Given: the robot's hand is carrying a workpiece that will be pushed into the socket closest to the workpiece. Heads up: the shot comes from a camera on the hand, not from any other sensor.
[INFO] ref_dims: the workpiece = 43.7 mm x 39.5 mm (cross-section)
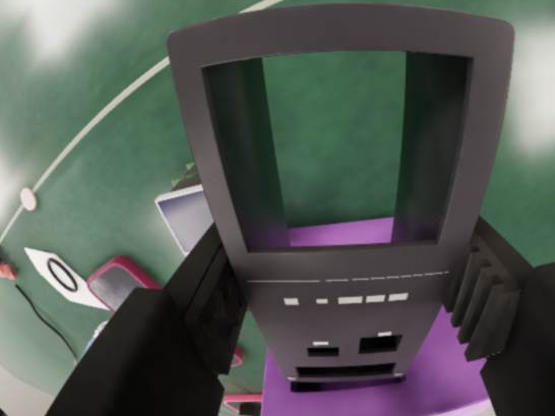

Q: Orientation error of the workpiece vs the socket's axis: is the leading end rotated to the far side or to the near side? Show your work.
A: If it were straight, the workpiece would be seen about 33° from end-on
It's seen about 29° from end-on
Its back end leans 33 - 29 = 4° to the near side, so its leading end points to the far side
Answer: far side

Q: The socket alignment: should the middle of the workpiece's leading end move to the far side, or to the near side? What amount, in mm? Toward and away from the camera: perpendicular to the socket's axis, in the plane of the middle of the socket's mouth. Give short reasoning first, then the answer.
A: Leading end at (343,327), socket at (344,337)
Gap along the axis ≈ 6.1 mm
Pushed straight in, it lands at (344,335)
Its miss has a component of 1.2 px to the far side
Scale that way ≈ 2.13 px/mm
Offset = 1.2 / 2.13 = 0.6 mm
Answer: near side, 0.6 mm

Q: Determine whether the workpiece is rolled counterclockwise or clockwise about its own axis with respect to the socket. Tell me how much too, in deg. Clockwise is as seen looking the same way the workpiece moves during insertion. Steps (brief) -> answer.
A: Across its leading end, its midline runs from (290,328) to (395,324)
Matched to the socket, that would run from (290,330) to (395,322)
So it's rolled about 2° clockwise
Answer: clockwise, 2 deg

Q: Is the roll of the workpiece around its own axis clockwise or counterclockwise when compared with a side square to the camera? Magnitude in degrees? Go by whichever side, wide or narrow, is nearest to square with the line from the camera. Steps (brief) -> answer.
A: Across its leading end, its midline runs from (290,328) to (395,324)
Square to the camera, that would run from (290,326) to (395,326)
So it's rolled about 3° counterclockwise
Answer: counterclockwise, 3 deg

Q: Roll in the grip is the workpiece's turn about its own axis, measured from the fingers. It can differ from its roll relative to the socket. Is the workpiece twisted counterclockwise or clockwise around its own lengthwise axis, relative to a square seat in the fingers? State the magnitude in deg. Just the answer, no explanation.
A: clockwise, 1 deg

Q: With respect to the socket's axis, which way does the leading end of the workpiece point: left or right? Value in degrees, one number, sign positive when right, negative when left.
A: -3

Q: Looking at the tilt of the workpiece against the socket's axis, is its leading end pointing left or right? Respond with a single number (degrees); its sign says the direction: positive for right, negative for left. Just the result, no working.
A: -3
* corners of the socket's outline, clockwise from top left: (294,298), (385,288), (406,381), (290,392)
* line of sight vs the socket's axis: 31 deg
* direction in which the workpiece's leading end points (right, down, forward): [0.07, 0.80, 0.59]
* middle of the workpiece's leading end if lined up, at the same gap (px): (343,328)
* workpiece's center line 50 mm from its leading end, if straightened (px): (331,217)
